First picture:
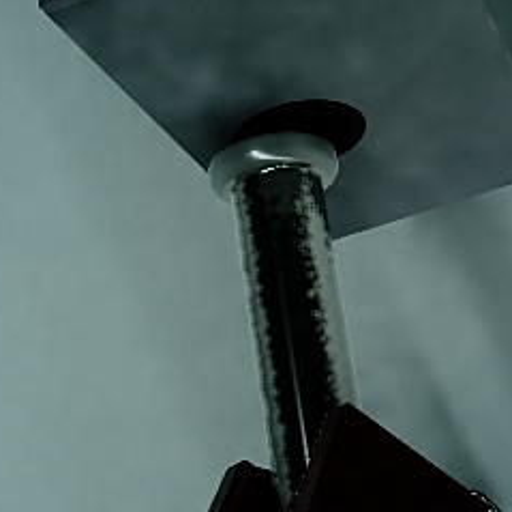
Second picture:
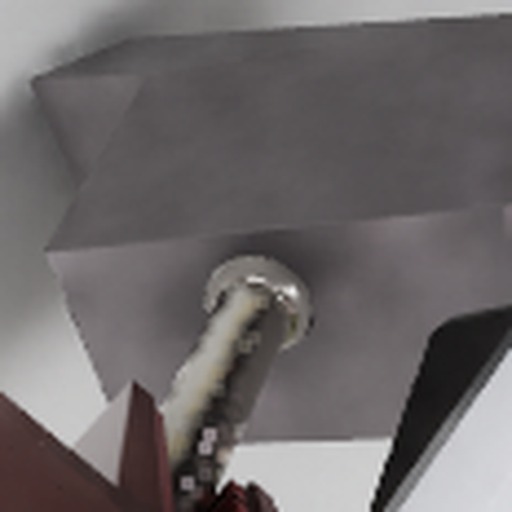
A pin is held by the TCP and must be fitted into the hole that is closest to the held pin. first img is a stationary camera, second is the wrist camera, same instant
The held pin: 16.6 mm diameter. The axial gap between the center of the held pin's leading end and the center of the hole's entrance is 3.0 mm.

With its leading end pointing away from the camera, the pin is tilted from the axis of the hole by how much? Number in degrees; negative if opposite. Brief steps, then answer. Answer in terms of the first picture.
Leading end at (271, 158)
30 mm back along its center line: (307, 381)
If it were straight, that would be at (309, 375)
The difference has a component of 5.3 px away from the camera
At about 2.94 px/mm, that's 5.3 / 2.94 = 1.8 mm
Its rear end leans asin(1.8 / 30) = 3° that way, so its leading end points toward the camera
=> -3
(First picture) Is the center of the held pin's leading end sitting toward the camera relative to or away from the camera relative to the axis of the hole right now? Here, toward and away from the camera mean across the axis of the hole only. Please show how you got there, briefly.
The first picture: leading end at (271, 158), hole at (299, 136)
The second picture: leading end at (261, 298), hole at (258, 306)
Let g be the gap along the axis, d the offset away from the first picture's camera, and s the offset to the right in the first picture
s ≈ -4.0 mm
In the first picture it looks 2.1 mm out along the axis: 0.88 g + 0.48 d + 0.01 s = 2.1
In the second picture it looks -0.1 mm across the axis (right is positive): -0.97 d + 0.26 s = -0.1
Solving: g = 3.0 mm, d = -1.0 mm
=> toward
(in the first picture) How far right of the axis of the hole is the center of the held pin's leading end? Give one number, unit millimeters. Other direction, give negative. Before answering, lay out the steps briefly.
Leading end at (271, 158), hole at (299, 136)
Gap along the axis ≈ 3.0 mm
Pushed straight in, it lands at (267, 137)
Its miss has a component of 30.9 px left
Scale that way ≈ 7.67 px/mm
Offset = 30.9 / 7.67 = 4.0 mm
=> -4.0
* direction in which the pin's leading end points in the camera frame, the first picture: [-0.16, -0.89, 0.43]
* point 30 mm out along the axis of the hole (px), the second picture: (211, 432)
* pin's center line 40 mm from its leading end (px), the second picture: (177, 470)
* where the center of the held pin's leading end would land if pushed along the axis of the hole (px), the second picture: (265, 287)
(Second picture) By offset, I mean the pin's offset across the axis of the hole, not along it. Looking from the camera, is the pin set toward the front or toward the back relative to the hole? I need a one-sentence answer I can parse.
It is set toward the front.
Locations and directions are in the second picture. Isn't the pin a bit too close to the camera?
Yes
